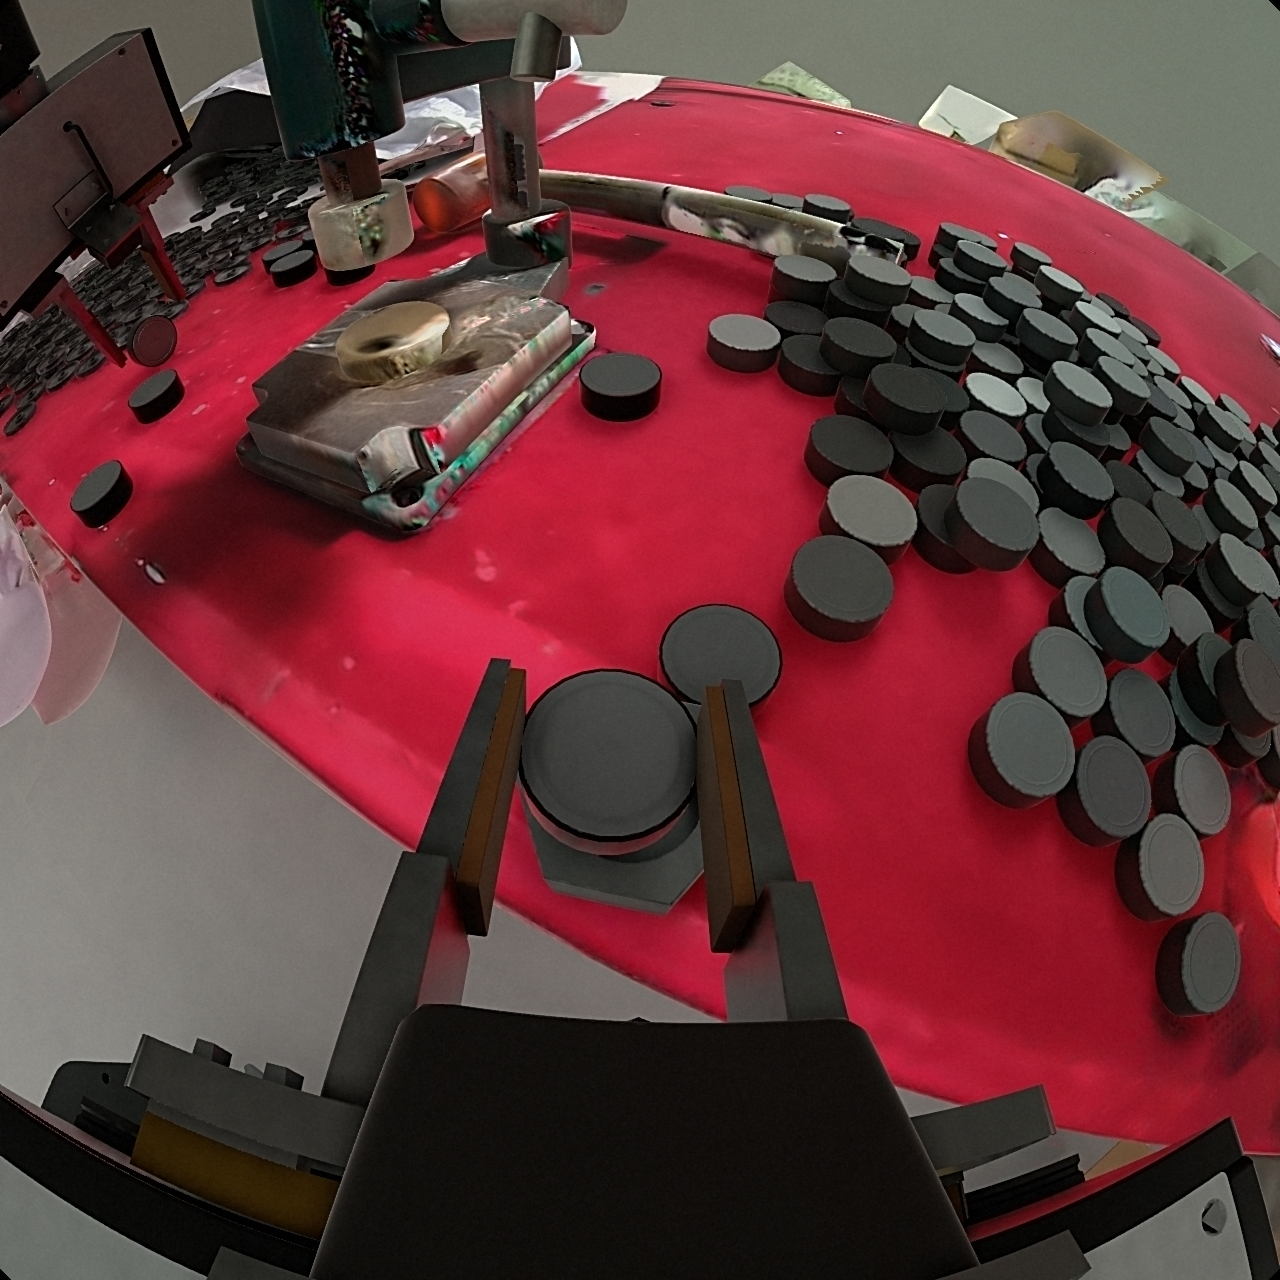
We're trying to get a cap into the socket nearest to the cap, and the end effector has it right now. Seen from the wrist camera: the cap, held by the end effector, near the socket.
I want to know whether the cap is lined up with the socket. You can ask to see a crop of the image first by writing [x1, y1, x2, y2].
[430, 660, 750, 980]
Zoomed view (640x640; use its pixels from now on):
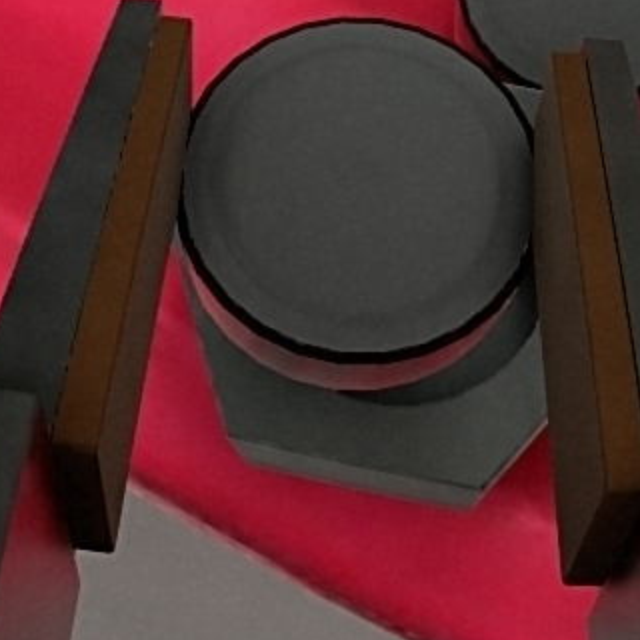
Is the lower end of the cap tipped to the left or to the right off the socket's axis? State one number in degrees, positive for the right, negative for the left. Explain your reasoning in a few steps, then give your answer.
Lower end at [353, 228]
10 mm back along its center line: [358, 194]
If it were straight, that would be at [350, 194]
The difference has a component of 7.9 px to the right
At about 10.56 px/mm, that's 7.9 / 10.56 = 0.7 mm
Its rear end leans asin(0.7 / 10) = 4° that way, so its lower end points to the left
=> -4
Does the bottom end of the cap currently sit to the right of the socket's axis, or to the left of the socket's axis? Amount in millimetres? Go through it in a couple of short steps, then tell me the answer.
Lower end at [353, 228], socket at [400, 257]
Gap along the axis ≈ 18.6 mm
Pushed straight in, it lands at [357, 279]
Its miss has a component of 43.0 px to the left
Scale that way ≈ 8.6 px/mm
Offset = 43.0 / 8.6 = 5.0 mm
=> left, 5.0 mm
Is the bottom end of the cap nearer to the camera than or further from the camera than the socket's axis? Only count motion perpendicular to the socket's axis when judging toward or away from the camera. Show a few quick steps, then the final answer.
Lower end at [353, 228], socket at [400, 257]
Gap along the axis ≈ 18.6 mm
Pushed straight in, it lands at [357, 279]
Its miss has a component of 21.6 px nearer to the camera
Scale that way ≈ 8.14 px/mm
Offset = 21.6 / 8.14 = 2.7 mm
=> nearer
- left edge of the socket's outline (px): [247, 259]
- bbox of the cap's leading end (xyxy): [186, 78, 518, 391]
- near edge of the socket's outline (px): [404, 406]
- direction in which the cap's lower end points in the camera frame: [-0.10, 0.52, 0.85]
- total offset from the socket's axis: 5.7 mm
